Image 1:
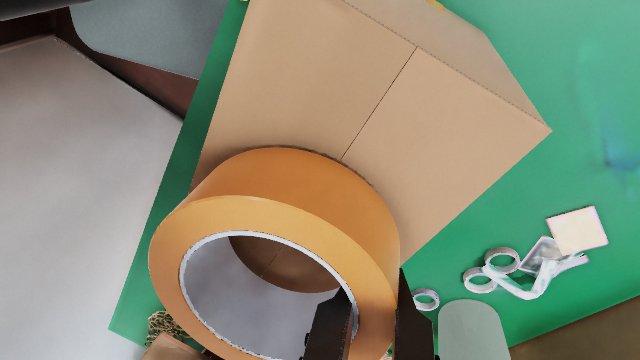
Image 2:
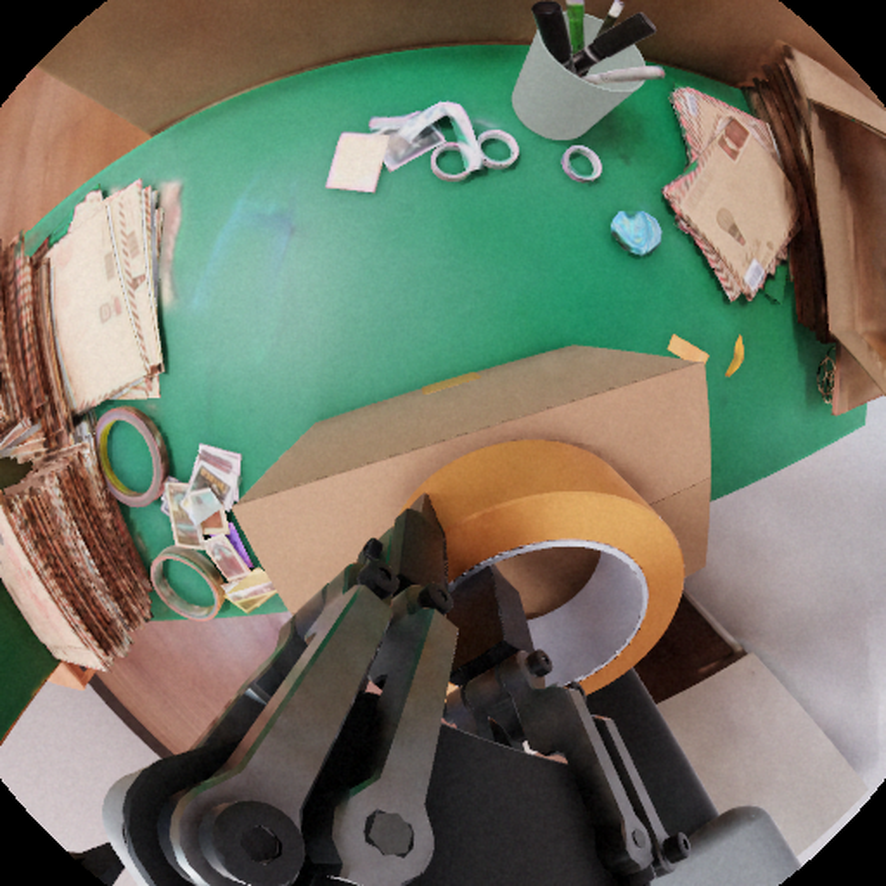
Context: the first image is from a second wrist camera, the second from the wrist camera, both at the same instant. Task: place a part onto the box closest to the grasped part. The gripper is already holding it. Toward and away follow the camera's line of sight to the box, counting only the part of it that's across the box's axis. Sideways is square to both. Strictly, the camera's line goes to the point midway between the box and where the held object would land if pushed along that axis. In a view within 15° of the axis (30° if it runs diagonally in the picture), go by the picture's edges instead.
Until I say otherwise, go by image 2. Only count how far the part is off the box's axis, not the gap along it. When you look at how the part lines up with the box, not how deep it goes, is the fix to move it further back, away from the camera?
Yes

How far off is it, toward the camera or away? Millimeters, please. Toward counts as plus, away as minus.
+2.3 mm

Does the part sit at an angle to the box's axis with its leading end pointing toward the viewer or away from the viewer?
Toward

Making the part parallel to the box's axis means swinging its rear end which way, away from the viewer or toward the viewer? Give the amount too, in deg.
Toward, 2°
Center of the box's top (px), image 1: [293, 228]
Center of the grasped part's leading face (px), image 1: [293, 241]
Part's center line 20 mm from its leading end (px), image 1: [281, 268]
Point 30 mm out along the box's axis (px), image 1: [276, 271]
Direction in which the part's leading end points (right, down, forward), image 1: [0.22, -0.50, 0.84]
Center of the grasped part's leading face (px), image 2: [518, 562]
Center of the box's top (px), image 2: [514, 556]
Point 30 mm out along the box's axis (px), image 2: [533, 597]
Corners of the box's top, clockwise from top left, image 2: [229, 506], [704, 360], [706, 566], [341, 687]
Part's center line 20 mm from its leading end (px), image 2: [528, 593]
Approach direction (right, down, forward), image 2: [-0.08, -0.28, 0.96]
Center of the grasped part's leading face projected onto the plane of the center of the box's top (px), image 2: [513, 551]
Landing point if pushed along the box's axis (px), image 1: [297, 231]

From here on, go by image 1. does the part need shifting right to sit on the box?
no

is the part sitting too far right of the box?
yes
